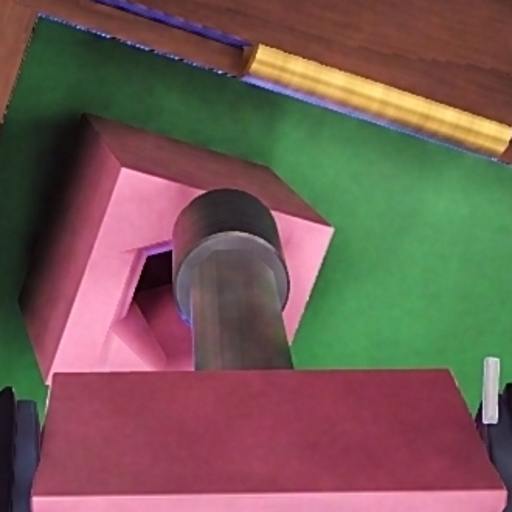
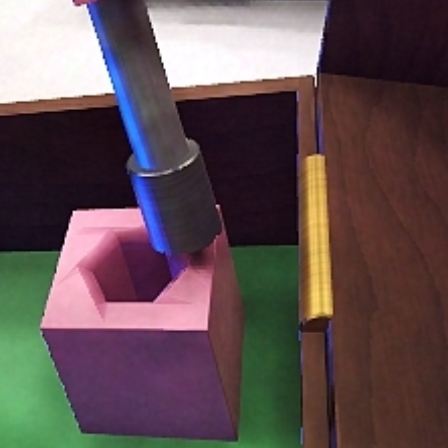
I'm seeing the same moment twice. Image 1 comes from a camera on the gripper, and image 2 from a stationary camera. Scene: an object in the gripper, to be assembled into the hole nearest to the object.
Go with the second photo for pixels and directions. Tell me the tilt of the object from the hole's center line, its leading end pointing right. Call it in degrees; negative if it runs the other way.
1
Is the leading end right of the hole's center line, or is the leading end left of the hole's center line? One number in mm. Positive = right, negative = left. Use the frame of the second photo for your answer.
9.5
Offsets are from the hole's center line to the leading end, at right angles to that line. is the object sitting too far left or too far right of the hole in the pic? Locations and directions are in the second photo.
too far right
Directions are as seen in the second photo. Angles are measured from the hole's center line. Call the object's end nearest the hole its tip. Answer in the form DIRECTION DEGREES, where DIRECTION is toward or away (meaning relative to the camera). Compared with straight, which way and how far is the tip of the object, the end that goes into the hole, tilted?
toward 12
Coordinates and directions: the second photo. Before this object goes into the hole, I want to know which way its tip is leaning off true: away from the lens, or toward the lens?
Toward the lens
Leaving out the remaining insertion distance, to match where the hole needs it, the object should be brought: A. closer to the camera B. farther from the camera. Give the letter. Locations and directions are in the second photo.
B
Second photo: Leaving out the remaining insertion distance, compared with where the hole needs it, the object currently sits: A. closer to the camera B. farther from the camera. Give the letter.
A
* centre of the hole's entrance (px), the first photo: [192, 306]
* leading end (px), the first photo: [225, 238]
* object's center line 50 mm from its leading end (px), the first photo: [256, 477]
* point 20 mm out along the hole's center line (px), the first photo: [240, 380]
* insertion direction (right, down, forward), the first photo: [-0.26, -0.23, 0.94]
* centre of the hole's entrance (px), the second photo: [132, 263]
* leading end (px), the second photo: [186, 234]
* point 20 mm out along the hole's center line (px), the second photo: [102, 167]
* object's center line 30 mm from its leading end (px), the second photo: [132, 58]
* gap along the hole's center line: 4.9 mm
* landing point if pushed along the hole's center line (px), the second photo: [192, 257]
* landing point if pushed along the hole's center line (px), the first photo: [213, 224]
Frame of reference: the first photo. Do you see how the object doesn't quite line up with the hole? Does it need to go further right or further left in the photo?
It needs to go further left.
